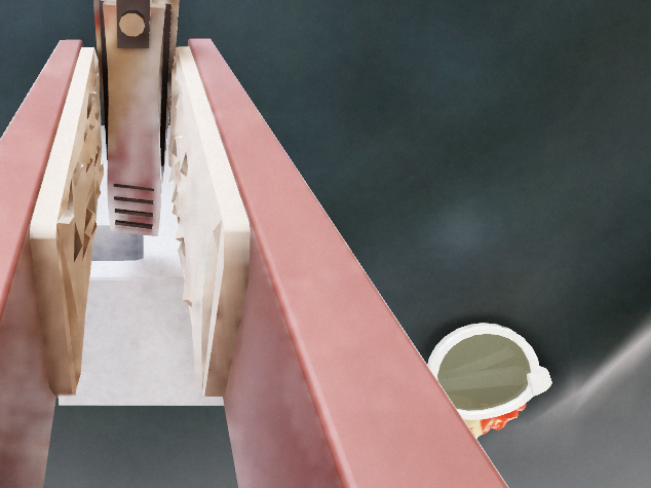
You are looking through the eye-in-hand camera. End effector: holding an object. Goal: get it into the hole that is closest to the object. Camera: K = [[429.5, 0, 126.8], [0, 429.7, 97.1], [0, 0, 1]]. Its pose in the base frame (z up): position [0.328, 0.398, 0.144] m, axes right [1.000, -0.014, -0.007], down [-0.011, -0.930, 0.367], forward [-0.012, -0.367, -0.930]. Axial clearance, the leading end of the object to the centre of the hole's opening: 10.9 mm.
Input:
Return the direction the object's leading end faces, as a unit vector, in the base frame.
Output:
[0.00, -0.97, -0.26]
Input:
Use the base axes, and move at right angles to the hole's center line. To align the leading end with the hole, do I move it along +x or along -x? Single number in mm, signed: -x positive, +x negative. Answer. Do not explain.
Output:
5.8
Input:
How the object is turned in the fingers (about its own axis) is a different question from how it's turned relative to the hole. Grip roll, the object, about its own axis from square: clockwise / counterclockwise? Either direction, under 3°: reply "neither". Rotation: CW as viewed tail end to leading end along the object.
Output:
clockwise
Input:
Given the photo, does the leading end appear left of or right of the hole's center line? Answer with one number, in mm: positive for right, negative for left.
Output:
5.6
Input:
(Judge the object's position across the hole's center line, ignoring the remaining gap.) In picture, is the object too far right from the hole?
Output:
Yes
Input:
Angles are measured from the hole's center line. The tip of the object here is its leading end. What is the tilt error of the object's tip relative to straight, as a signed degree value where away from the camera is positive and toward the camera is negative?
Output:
+15°
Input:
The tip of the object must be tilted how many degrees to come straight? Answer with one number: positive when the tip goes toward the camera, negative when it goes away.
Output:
+15°
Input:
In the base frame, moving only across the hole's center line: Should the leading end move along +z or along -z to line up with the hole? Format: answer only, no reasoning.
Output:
-z
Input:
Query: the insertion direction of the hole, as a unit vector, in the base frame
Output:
[0.00, -1.00, 0.00]
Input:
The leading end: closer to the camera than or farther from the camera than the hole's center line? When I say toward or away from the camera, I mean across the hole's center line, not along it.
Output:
closer
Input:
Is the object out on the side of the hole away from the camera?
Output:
No
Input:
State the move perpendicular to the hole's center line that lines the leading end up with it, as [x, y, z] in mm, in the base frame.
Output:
[-5.8, 0.0, -7.8]
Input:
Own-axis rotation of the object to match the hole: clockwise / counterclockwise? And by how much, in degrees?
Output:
8° counterclockwise
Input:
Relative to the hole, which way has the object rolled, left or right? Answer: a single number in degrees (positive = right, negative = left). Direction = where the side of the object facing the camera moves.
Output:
-8
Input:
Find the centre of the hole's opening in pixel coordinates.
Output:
[110, 242]
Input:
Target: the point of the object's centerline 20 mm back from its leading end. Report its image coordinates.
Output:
[136, 153]
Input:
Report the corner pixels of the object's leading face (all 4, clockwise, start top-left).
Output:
[115, 210], [160, 215], [157, 240], [110, 234]
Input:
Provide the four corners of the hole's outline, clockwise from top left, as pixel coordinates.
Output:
[80, 225], [143, 225], [144, 260], [74, 261]
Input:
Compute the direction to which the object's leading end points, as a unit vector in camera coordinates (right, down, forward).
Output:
[0.01, 0.80, 0.60]
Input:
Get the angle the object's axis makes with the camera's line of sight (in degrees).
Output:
37
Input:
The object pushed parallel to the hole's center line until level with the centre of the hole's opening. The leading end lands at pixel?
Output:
[136, 266]
